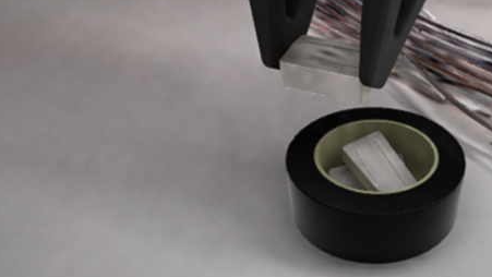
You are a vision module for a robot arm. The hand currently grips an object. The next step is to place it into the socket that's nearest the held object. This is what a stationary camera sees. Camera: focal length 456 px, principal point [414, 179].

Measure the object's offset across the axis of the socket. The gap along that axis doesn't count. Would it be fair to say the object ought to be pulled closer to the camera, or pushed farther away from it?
pulled
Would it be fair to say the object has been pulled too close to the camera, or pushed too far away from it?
pushed
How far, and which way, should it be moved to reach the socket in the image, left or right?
14 mm right
